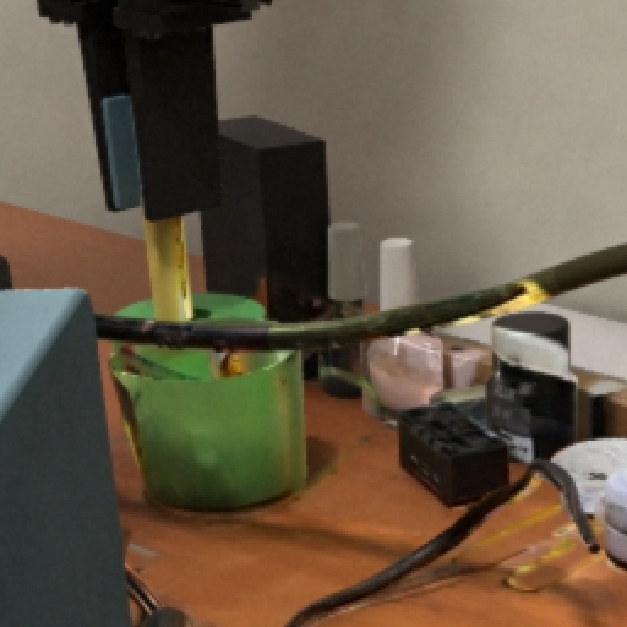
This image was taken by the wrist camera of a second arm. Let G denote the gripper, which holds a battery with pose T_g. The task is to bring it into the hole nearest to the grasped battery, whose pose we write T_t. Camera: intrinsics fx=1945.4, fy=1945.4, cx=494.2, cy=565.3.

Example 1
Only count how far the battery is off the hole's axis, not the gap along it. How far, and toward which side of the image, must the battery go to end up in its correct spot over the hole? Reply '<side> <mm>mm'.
right 5.1mm
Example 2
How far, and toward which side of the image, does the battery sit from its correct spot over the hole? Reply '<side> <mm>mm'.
left 5.1mm
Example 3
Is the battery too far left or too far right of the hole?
left
